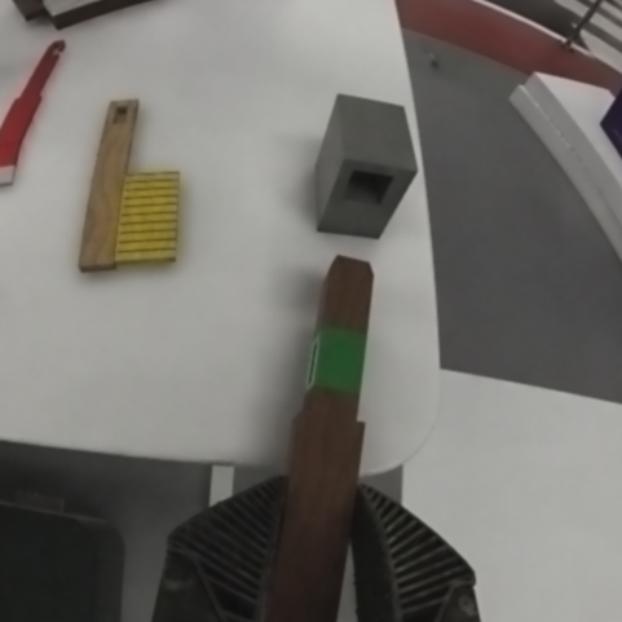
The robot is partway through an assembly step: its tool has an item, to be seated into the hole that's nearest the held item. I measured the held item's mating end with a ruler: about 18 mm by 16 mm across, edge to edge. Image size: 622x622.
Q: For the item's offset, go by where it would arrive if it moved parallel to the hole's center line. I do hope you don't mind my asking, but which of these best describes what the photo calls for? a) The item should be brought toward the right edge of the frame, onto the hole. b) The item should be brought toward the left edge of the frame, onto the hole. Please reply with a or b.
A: a
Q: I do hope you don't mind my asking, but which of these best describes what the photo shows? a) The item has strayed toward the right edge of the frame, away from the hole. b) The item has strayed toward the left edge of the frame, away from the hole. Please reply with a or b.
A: b
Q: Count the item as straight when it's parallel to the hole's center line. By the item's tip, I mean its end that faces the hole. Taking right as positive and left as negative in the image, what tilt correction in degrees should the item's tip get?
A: -9°
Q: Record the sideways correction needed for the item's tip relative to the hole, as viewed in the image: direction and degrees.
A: Left, 9°
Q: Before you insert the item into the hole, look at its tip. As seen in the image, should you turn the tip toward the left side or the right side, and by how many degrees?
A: The left side, 9 degrees
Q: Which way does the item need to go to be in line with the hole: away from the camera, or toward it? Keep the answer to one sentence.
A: It needs to go toward the camera.
